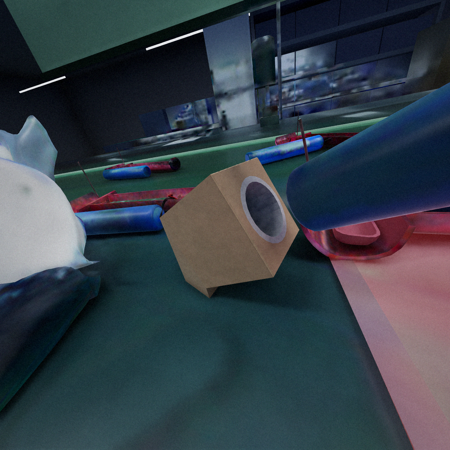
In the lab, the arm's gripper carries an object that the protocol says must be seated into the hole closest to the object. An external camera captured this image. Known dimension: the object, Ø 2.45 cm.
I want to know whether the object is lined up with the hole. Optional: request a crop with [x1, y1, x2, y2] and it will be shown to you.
[160, 30, 420, 290]
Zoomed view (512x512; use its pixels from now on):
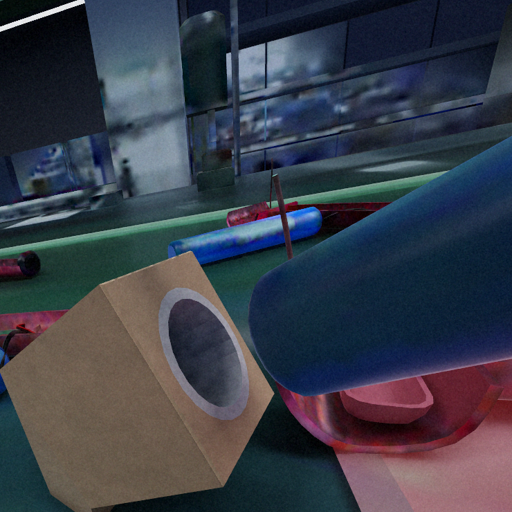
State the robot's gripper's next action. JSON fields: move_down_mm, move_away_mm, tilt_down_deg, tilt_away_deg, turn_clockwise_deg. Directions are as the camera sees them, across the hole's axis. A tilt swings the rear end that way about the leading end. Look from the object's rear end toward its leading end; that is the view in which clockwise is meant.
{"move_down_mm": -3.7, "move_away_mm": -1.3, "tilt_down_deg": -3, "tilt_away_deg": 14, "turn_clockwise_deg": 0}
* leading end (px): (286, 335)
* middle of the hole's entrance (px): (208, 351)
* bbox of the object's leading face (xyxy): [242, 276, 323, 396]
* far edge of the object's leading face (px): (316, 321)
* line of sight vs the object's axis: 58 degrees
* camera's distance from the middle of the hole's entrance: 8.1 cm
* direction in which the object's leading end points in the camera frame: [-0.51, 0.21, 0.83]
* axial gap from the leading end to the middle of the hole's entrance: 15.8 mm
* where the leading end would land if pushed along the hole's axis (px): (218, 365)
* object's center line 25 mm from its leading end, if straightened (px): (451, 262)
